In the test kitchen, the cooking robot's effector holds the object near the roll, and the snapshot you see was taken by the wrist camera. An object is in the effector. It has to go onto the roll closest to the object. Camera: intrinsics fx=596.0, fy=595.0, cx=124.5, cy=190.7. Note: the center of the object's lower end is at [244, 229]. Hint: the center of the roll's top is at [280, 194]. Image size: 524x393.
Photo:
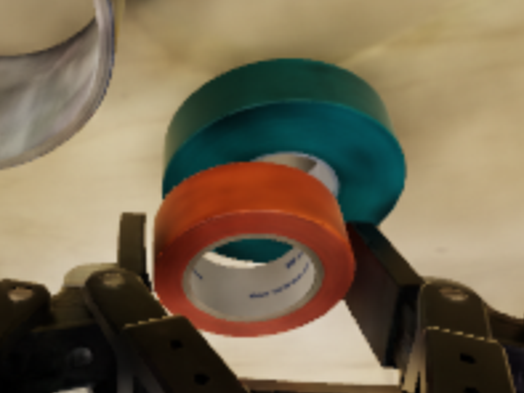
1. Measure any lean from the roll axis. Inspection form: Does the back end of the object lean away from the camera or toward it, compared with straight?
The back end leans 4° toward the camera.
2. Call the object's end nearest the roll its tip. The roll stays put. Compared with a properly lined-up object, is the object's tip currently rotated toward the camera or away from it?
The tip is rotated 4° away from the camera.
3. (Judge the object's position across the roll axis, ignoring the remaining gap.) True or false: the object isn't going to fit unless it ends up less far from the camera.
False
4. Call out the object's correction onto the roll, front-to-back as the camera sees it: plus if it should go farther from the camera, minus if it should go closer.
+4.8 mm
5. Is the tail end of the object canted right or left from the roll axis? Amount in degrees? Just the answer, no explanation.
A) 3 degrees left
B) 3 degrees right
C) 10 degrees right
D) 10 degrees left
B
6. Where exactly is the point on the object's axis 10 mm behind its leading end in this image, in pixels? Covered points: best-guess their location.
[248, 256]
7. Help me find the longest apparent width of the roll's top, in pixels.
245 px
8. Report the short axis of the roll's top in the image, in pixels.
162 px
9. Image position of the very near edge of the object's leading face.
[234, 160]
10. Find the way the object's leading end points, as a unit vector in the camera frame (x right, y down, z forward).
[0.05, -0.67, 0.74]
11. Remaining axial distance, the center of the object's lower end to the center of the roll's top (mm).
16.8 mm
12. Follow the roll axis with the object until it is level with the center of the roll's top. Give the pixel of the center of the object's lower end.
[241, 187]
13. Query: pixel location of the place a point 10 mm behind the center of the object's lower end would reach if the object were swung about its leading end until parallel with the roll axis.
[246, 257]
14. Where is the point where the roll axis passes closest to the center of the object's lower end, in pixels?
[285, 237]
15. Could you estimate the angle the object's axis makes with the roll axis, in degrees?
5 degrees
